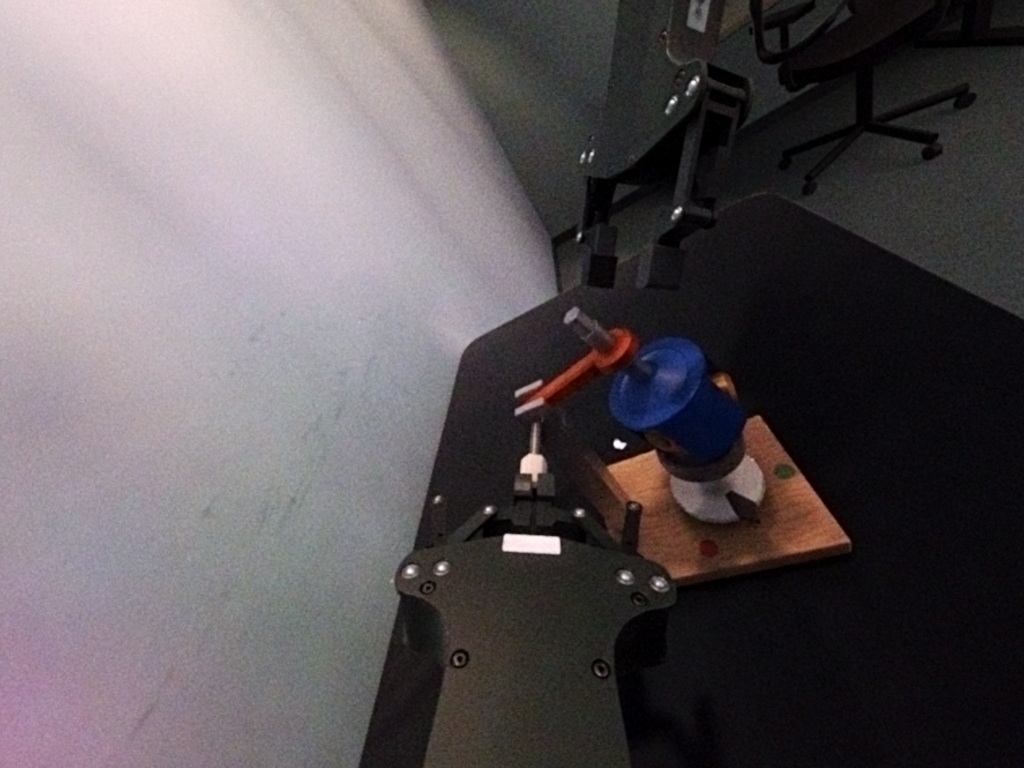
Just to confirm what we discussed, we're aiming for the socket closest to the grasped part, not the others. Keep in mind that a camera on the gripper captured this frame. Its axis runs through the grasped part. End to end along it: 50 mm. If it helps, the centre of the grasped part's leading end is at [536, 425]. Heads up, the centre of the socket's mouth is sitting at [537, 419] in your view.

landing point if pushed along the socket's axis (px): [536, 423]
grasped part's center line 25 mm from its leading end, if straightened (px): [538, 457]
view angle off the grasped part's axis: 45°
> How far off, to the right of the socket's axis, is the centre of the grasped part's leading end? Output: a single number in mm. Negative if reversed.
-0.6
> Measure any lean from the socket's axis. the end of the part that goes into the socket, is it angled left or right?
right
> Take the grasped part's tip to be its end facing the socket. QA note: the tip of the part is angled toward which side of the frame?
Right
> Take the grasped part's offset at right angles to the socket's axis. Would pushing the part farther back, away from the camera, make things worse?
Yes
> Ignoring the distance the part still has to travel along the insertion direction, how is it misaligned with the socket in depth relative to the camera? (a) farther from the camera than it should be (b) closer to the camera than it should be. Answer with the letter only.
a
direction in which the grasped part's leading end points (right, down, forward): [0.10, -0.62, 0.78]
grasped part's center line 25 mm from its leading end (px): [534, 456]
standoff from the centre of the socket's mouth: 1.3 mm
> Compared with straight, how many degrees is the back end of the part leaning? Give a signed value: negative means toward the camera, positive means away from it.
-2°
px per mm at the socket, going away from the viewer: 1.1
